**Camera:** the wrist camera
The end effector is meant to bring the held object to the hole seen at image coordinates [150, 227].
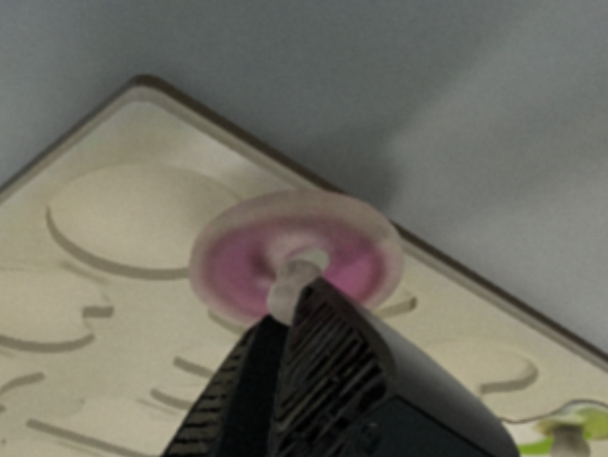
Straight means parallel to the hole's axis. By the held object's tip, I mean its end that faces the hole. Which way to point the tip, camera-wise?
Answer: Toward the camera.
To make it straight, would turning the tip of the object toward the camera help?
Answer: Yes
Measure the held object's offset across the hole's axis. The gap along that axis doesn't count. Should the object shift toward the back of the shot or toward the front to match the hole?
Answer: Toward the back
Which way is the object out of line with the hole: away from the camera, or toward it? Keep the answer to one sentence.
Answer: It is out of line toward the camera.
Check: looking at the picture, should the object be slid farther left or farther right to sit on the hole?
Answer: Farther left
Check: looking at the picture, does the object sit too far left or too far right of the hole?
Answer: Too far right
